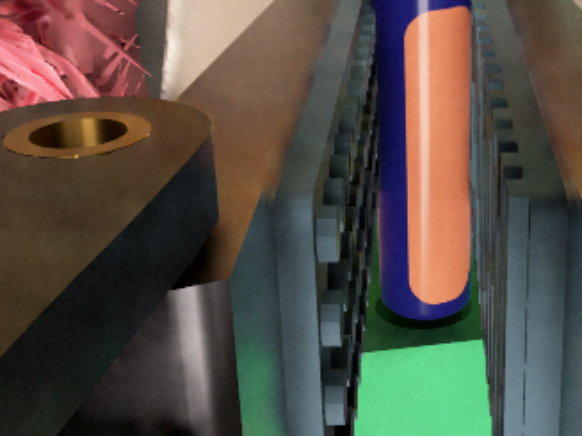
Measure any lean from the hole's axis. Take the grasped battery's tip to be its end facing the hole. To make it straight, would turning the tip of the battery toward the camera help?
Yes
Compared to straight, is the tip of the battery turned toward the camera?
No
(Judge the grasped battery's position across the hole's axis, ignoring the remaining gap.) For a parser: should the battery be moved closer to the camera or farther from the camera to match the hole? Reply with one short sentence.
It should be moved farther from the camera.
